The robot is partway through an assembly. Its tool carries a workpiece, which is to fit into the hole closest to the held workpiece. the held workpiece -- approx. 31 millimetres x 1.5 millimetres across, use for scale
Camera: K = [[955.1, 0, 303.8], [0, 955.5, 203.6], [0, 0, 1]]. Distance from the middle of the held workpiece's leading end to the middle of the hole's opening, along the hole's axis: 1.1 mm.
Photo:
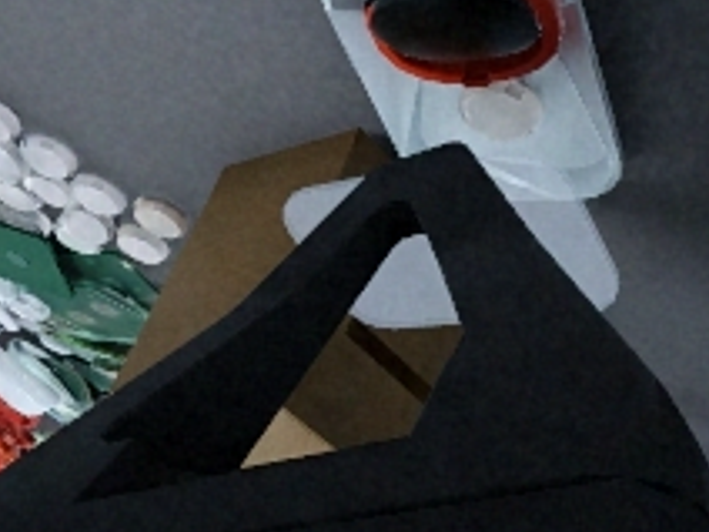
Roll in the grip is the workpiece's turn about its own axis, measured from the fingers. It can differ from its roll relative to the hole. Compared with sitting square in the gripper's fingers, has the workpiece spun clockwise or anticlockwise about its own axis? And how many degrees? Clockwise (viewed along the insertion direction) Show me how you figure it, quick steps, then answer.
Across its leading end, its midline runs from [277, 210] to [353, 316]
Square in the fingers, that would run from [278, 209] to [353, 318]
So it's rolled about 2° anticlockwise
Answer: Anticlockwise, 2°

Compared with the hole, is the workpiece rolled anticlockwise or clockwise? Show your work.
Across its leading end, its midline runs from [277, 210] to [353, 316]
Matched to the hole, that would run from [274, 218] to [356, 309]
So it's rolled about 7° clockwise
Answer: Clockwise

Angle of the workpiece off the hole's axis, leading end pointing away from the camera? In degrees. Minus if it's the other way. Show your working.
If it were straight, the workpiece would be seen about 46° from end-on
It's seen about 53° from end-on
Its back end leans 53 - 46 = 7° further from the camera, so its leading end points nearer to the camera
Answer: -7

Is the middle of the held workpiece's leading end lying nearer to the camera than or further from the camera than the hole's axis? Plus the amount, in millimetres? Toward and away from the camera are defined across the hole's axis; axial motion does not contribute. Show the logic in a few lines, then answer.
Leading end at [317, 265], hole at [404, 375]
Gap along the axis ≈ 1.1 mm
Pushed straight in, it lands at [312, 266]
Its miss has a component of 80.1 px nearer to the camera
Scale that way ≈ 3.88 px/mm
Offset = 80.1 / 3.88 = 20.6 mm
Answer: Nearer, 20.6 mm

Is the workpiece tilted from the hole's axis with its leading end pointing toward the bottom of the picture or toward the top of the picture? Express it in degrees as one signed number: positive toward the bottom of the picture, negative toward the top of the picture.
-1

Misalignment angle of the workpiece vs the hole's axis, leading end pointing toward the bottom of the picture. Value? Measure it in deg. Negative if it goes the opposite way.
-1

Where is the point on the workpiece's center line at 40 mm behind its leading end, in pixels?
[545, 236]

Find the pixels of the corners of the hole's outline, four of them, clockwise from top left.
[352, 313], [458, 412], [453, 431], [344, 333]

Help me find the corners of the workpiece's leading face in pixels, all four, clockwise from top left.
[279, 207], [355, 313], [352, 320], [276, 214]

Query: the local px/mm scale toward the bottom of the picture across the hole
5.7

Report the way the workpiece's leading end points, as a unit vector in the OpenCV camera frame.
[-0.79, 0.14, 0.60]
